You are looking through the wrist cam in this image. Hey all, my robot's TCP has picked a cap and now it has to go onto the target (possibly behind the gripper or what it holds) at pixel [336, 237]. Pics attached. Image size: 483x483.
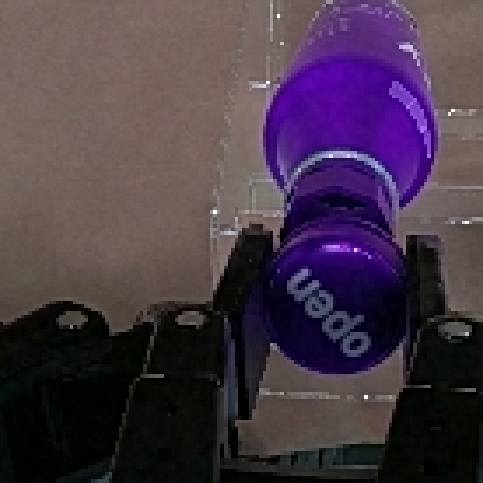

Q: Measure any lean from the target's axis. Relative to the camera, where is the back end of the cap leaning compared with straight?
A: Toward the camera
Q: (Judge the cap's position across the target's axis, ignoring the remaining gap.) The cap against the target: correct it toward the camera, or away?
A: toward the camera
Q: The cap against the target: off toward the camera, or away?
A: away
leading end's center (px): (340, 284)
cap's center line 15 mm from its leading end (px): (334, 306)
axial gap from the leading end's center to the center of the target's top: 7 mm
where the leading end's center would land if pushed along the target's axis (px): (342, 269)
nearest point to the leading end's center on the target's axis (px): (334, 251)
